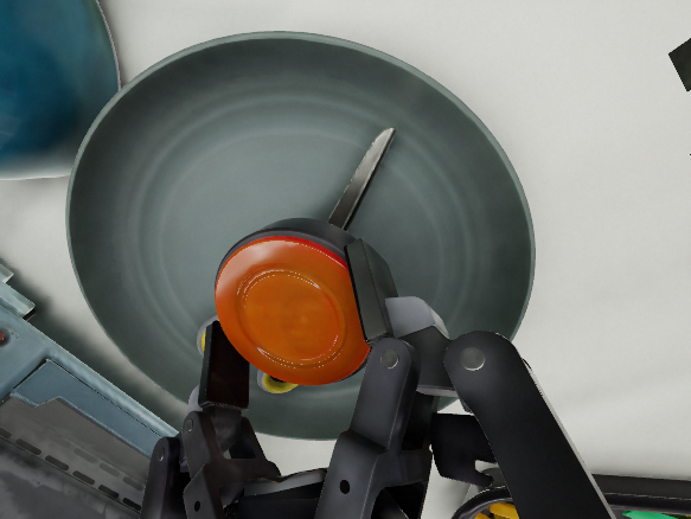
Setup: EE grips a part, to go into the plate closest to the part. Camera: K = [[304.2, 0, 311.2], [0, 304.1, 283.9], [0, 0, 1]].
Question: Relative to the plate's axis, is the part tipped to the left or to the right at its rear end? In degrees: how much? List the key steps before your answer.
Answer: Leading end at (306, 295)
20 mm back along its center line: (291, 316)
If it were straight, that would be at (301, 322)
The difference has a component of 10.8 px to the left
At about 2.43 px/mm, that's 10.8 / 2.43 = 4.4 mm
Its rear end leans asin(4.4 / 20) = 13° that way, so its leading end points to the right
Final answer: Left, 13°

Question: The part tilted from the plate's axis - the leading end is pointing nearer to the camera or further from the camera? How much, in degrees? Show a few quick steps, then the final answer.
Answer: Leading end at (306, 295)
20 mm back along its center line: (291, 316)
If it were straight, that would be at (301, 322)
The difference has a component of 2.8 px nearer to the camera
At about 1.89 px/mm, that's 2.8 / 1.89 = 1.5 mm
Its rear end leans asin(1.5 / 20) = 4° that way, so its leading end points further from the camera
Final answer: Further, 4°

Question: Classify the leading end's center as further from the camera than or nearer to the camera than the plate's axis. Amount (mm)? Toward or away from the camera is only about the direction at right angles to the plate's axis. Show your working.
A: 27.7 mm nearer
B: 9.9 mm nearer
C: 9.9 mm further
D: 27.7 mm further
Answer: Leading end at (306, 295), plate at (287, 312)
Gap along the axis ≈ 19.2 mm
Pushed straight in, it lands at (311, 275)
Its miss has a component of 41.9 px nearer to the camera
Scale that way ≈ 1.51 px/mm
Offset = 41.9 / 1.51 = 27.7 mm
Final answer: A

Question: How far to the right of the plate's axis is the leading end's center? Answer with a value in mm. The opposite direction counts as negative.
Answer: 7.4

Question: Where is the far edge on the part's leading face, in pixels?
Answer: (290, 353)

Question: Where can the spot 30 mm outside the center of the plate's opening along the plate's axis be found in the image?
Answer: (277, 349)

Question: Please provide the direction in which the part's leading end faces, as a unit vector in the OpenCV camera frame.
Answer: [0.30, -0.40, 0.87]
